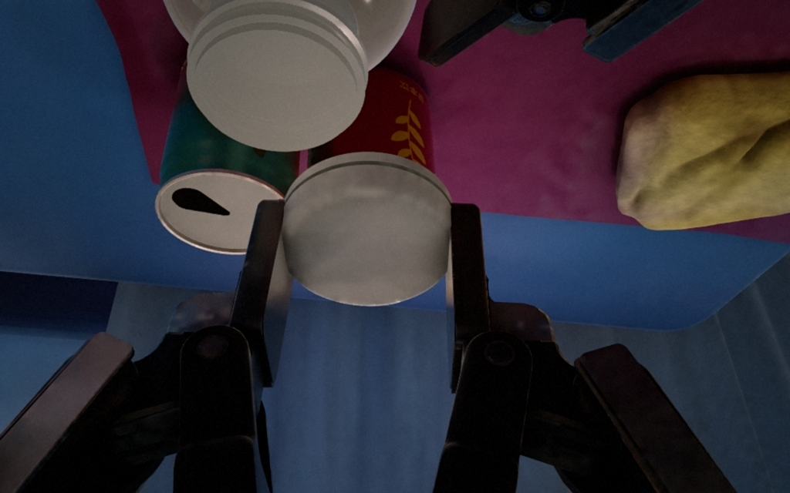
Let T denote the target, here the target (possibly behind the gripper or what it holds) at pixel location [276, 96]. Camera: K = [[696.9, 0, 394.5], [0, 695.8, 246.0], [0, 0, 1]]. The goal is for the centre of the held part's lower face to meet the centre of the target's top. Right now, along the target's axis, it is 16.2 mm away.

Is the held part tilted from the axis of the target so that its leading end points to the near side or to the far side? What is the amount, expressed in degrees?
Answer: 7 deg to the far side
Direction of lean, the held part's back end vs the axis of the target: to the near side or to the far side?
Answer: near side
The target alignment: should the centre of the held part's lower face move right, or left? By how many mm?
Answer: 21.6 mm left
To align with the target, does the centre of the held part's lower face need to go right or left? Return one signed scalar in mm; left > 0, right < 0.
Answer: 21.6
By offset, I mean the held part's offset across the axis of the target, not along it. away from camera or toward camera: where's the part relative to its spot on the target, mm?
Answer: away from camera, 20.2 mm
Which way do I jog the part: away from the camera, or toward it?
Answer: toward
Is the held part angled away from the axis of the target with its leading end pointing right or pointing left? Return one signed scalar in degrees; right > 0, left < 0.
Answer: 1
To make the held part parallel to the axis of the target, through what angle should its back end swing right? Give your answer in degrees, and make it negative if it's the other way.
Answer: 1
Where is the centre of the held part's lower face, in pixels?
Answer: (368, 216)
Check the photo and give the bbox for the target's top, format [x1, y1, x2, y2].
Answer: [192, 29, 357, 151]
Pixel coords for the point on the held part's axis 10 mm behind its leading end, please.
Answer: (368, 249)
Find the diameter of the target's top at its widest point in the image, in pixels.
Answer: 167
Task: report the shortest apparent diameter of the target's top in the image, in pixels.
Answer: 120
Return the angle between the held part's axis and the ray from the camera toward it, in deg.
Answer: 46
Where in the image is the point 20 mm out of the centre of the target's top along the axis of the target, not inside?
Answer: (269, 165)
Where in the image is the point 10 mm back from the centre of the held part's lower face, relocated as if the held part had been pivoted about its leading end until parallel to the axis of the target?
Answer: (368, 252)
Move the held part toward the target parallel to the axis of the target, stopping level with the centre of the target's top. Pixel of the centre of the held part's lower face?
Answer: (368, 164)
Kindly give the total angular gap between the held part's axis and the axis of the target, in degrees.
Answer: 7
